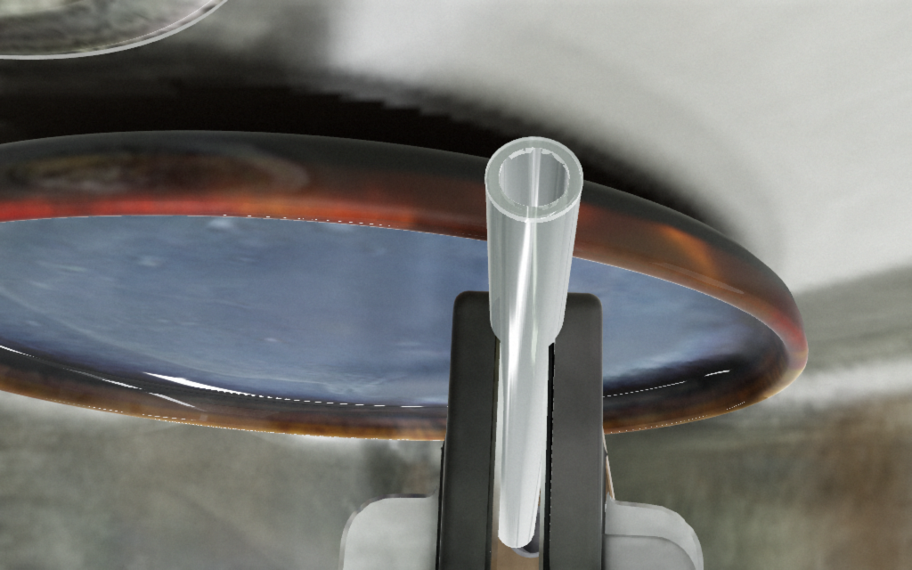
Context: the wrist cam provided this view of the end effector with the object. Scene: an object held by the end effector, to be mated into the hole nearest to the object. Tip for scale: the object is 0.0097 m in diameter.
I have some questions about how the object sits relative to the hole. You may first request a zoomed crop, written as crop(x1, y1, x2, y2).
crop(470, 460, 580, 570)
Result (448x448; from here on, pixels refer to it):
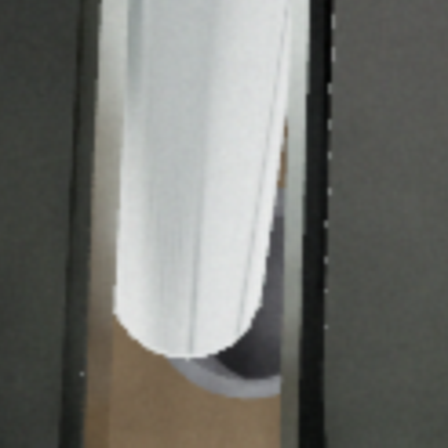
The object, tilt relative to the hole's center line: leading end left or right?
Left
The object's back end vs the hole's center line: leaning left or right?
Right
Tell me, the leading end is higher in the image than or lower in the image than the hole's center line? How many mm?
0 mm
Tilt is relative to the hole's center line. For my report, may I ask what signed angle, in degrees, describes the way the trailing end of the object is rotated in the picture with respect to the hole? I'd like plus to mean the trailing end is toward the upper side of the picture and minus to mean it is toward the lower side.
+9°
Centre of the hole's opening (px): (246, 289)
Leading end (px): (185, 279)
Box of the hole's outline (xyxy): [158, 198, 334, 380]
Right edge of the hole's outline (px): (335, 288)
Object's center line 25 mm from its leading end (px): (190, 184)
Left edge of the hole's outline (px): (158, 289)
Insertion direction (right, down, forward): [0.20, 0.30, 0.93]
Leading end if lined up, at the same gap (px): (230, 283)
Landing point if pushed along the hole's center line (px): (202, 285)
